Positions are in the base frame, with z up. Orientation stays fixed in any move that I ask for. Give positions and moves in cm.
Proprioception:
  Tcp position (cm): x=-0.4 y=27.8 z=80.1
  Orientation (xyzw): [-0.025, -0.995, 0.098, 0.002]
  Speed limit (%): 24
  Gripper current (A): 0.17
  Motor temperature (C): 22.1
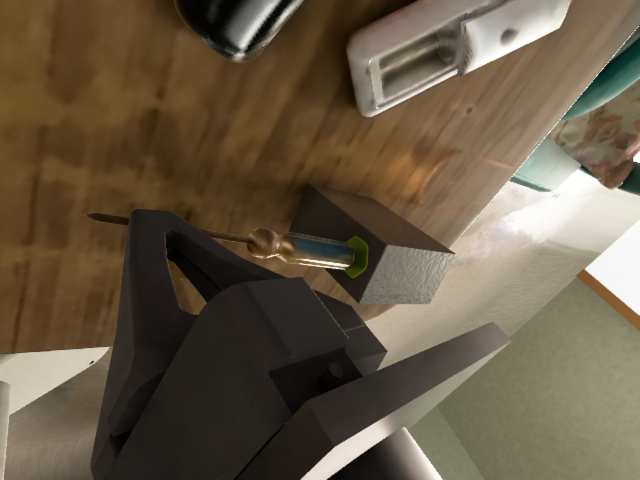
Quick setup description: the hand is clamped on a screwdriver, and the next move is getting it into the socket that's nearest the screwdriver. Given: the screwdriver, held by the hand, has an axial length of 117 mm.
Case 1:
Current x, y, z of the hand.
x=-0.4 y=27.8 z=80.1
